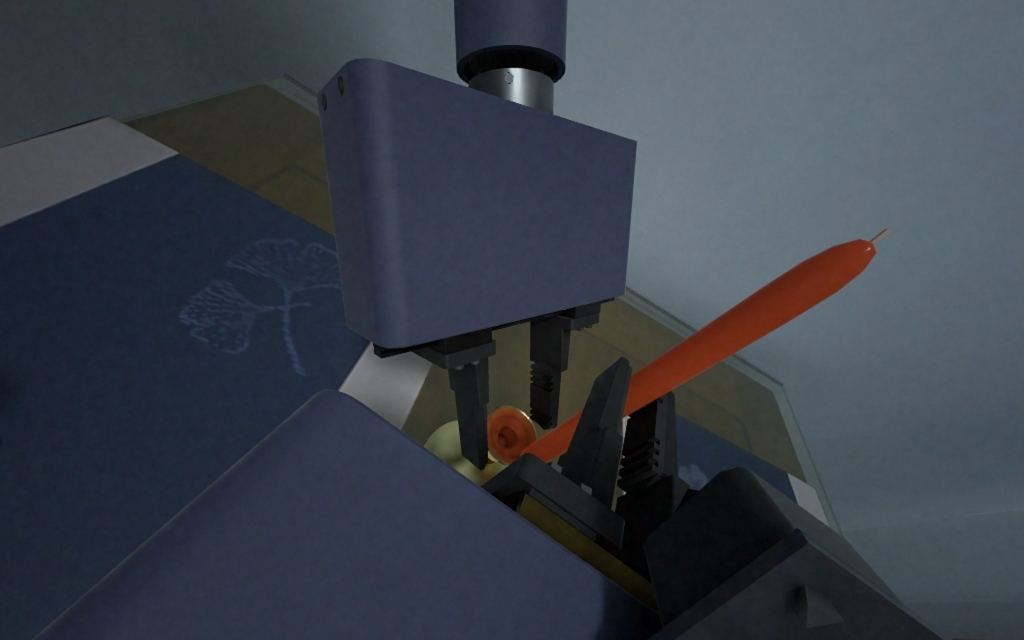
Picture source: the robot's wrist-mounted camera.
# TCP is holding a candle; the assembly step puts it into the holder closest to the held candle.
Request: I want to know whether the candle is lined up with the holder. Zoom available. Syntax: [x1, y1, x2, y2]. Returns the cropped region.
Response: [430, 390, 650, 610]
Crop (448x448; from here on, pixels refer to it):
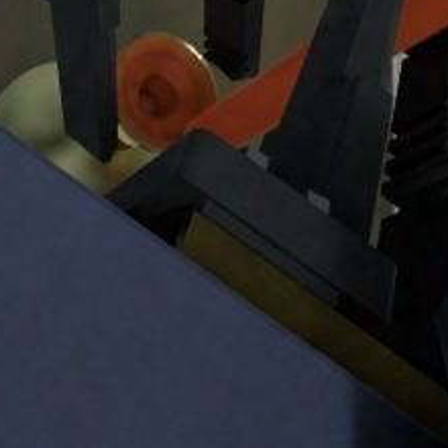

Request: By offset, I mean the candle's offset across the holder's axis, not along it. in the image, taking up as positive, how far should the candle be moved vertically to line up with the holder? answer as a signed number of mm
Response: +16.0 mm

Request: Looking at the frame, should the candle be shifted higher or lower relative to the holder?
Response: Higher

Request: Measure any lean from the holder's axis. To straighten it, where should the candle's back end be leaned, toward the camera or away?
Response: It should be leaned away from the camera.

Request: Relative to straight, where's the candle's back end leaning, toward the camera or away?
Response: It's leaning toward the camera.

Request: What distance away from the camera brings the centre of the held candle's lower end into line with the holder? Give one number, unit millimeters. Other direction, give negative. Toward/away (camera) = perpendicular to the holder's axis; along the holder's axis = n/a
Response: -0.5

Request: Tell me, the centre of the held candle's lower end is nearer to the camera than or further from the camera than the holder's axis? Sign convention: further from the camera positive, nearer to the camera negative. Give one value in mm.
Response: 0.5

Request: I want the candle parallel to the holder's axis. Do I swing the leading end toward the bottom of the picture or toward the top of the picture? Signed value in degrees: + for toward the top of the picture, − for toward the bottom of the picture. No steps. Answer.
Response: 2

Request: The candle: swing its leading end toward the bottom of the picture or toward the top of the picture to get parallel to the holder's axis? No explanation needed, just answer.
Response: up
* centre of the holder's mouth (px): [166, 90]
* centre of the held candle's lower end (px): [200, 141]
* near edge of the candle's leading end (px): [185, 152]
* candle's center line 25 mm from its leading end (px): [247, 112]
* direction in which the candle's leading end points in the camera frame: [-0.42, 0.57, 0.70]
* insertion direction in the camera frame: [-0.46, 0.56, 0.69]
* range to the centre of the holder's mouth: 20.6 cm
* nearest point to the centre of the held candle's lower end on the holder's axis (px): [168, 89]
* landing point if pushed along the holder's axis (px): [198, 143]
